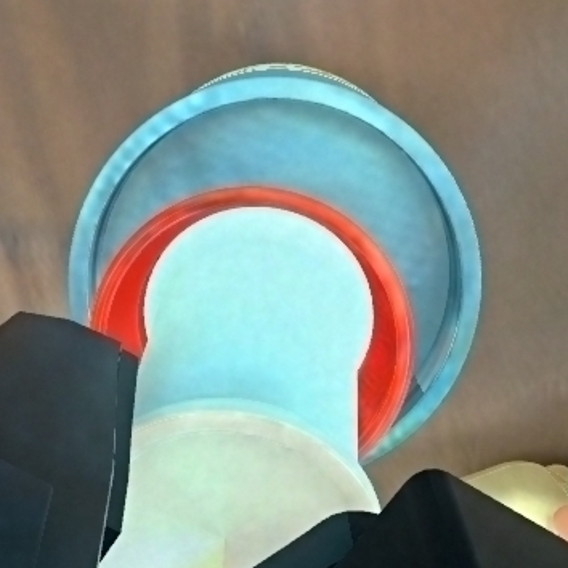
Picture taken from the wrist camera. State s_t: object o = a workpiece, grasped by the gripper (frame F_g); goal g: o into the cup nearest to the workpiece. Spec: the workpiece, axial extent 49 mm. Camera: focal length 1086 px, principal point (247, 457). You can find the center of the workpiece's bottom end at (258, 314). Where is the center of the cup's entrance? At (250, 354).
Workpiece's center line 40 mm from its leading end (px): (232, 491)
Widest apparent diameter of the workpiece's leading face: 227 px
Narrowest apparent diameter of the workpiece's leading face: 205 px
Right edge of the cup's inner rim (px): (399, 356)
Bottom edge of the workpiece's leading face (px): (259, 411)
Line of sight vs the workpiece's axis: 26 degrees
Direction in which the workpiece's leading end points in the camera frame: [0.07, -0.55, 0.83]
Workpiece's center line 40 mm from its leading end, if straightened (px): (248, 419)
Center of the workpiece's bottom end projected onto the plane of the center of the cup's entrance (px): (261, 288)
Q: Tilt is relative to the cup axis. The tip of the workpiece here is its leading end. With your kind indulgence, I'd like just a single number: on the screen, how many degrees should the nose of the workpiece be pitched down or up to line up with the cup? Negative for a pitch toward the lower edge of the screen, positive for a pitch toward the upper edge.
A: -11°
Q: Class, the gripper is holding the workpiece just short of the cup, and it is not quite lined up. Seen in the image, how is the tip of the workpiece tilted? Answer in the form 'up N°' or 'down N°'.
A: up 11°
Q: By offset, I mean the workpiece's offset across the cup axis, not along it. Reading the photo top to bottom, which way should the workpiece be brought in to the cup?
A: Toward the bottom
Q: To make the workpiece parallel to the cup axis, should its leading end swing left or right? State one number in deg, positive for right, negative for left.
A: -2
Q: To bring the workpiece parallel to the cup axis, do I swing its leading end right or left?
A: Left
